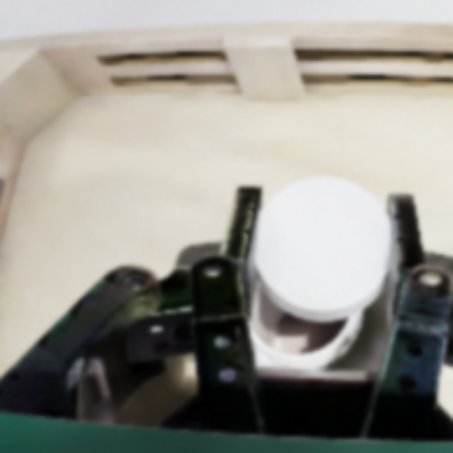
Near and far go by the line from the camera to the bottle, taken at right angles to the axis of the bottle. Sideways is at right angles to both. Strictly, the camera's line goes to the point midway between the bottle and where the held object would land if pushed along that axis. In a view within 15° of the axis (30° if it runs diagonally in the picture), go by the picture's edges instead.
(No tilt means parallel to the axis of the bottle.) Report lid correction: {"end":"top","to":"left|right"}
{"end":"top","to":"left"}
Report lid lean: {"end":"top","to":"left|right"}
{"end":"top","to":"right"}
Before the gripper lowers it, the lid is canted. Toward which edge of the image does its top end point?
Right
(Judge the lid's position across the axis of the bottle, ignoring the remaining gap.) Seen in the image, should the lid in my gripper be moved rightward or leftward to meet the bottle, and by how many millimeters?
Leftward, 12.6 mm
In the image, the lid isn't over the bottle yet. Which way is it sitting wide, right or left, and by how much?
Right, 12.6 mm
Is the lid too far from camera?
Yes
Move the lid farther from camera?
No
